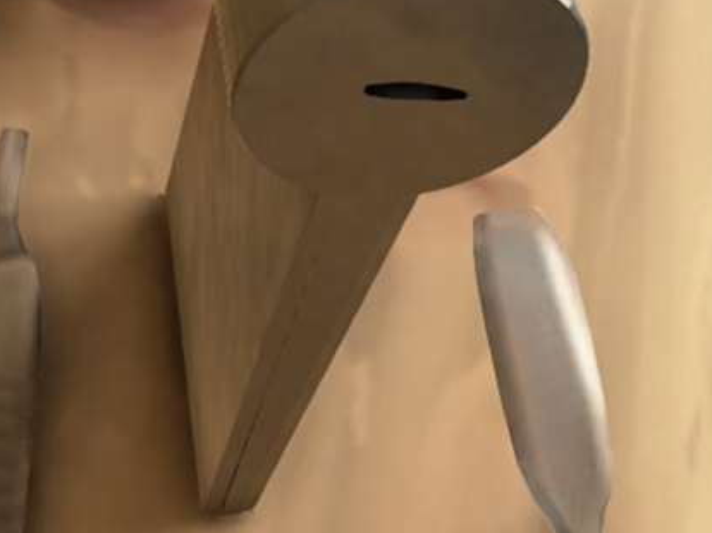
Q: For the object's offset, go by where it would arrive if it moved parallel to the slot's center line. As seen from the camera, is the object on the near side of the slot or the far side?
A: near
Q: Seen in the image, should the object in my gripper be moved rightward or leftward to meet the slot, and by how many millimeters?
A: Leftward, 4.5 mm
